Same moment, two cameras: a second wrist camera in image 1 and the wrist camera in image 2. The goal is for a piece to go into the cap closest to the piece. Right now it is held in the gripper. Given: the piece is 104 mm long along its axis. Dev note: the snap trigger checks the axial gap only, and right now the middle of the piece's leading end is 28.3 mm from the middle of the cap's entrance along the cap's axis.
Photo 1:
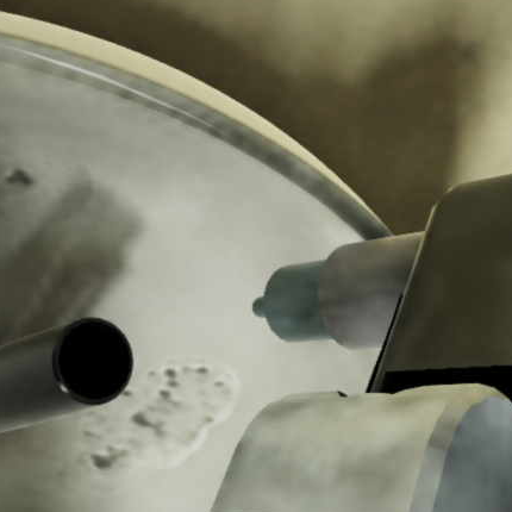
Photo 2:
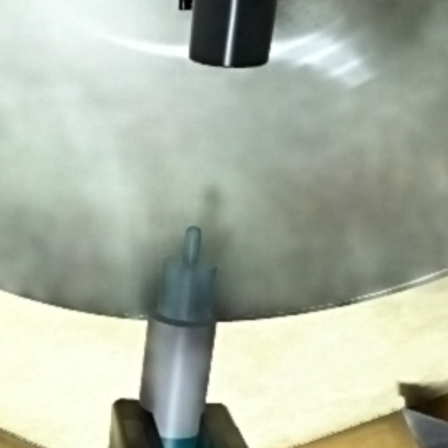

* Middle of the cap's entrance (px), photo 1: (95, 360)
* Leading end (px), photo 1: (255, 307)
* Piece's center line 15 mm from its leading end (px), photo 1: (344, 297)
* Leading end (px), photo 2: (194, 225)
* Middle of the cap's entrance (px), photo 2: (227, 60)
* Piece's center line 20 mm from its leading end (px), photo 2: (180, 334)
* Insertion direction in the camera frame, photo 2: [0.01, -0.89, -0.45]
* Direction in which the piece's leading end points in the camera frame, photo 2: [0.06, -0.95, -0.32]
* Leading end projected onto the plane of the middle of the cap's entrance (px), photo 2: (212, 57)
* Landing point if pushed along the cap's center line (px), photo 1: (113, 352)

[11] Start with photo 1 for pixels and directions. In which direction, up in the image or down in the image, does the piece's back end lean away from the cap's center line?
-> Down

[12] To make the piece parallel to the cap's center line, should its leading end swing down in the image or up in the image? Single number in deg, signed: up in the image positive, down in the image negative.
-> -8

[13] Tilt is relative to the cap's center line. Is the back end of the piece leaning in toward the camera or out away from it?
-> toward

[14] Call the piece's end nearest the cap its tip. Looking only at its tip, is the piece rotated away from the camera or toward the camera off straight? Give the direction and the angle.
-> Away from the camera, 4°

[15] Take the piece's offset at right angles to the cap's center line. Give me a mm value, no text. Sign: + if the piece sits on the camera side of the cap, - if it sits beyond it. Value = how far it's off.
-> -3.0

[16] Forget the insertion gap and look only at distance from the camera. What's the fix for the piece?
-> Move it toward the camera.
